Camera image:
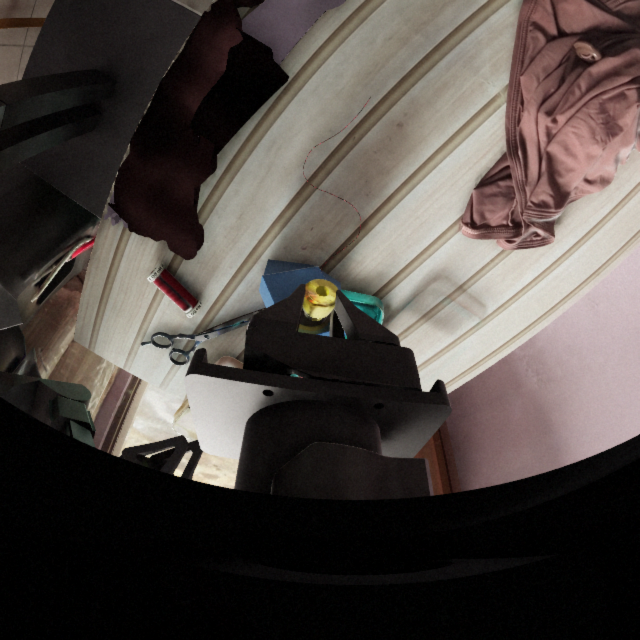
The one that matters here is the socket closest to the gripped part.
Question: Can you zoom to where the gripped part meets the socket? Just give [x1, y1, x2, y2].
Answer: [260, 260, 360, 360]
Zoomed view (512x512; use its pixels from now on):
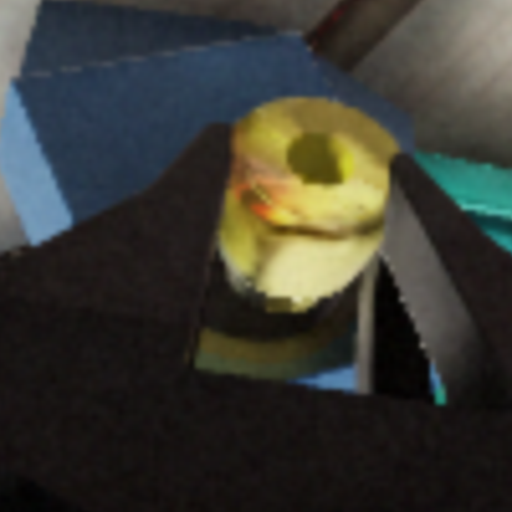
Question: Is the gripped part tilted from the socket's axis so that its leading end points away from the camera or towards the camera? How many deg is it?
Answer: 0°
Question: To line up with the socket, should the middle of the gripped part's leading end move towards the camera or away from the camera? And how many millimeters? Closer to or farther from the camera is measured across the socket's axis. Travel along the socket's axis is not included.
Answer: 3.5 mm away
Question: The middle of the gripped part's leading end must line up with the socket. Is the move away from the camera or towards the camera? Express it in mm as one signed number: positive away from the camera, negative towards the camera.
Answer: 3.5
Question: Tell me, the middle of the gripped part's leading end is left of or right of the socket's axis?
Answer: Right
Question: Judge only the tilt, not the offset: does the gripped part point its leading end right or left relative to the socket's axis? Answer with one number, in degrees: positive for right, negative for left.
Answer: 2
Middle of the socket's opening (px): (247,256)
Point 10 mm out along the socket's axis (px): (266,211)
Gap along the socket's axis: 3.9 mm
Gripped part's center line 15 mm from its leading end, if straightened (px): (308,202)
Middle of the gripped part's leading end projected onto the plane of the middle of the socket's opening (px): (270,288)
